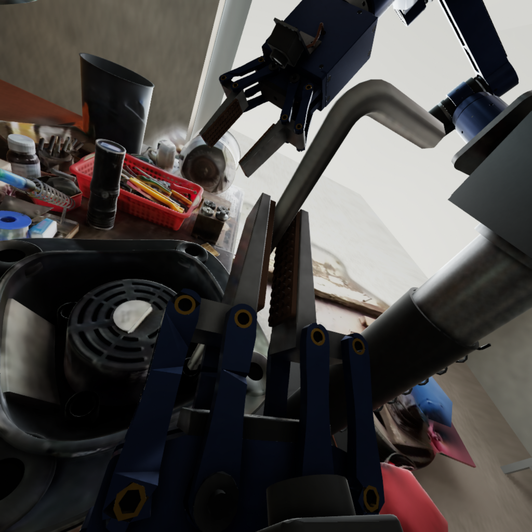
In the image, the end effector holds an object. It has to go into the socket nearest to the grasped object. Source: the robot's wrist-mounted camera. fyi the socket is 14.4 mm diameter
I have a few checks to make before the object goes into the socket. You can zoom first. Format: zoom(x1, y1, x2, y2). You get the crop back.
zoom(130, 310, 230, 410)
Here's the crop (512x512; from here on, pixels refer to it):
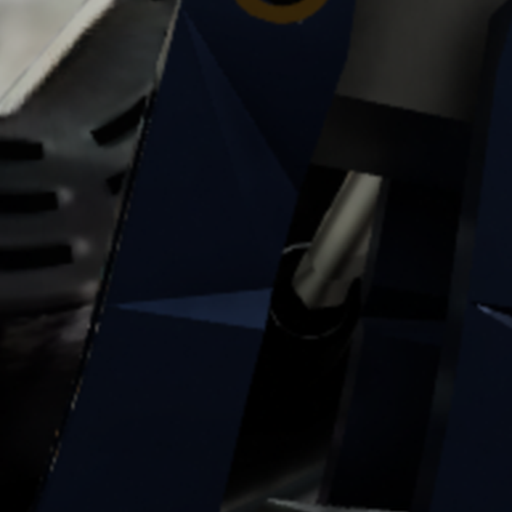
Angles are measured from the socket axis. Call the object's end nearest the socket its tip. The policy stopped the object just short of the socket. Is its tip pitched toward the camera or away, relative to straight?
Its tip is pitched away from the camera.
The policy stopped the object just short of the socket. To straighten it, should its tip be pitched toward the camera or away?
Its tip should be pitched toward the camera.
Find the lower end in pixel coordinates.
x=317, y=288
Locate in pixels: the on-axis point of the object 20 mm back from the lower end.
x=346, y=239
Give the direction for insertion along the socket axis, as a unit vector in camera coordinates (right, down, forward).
[-0.42, 0.72, 0.55]
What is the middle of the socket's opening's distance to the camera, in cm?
25.5 cm
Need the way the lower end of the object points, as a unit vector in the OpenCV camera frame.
[-0.43, 0.66, 0.62]
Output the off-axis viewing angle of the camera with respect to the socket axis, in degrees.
30
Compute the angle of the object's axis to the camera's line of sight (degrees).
25
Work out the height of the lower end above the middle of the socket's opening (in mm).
2.9
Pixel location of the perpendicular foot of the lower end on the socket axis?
x=316, y=286
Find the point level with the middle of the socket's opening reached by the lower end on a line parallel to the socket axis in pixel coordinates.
x=313, y=296
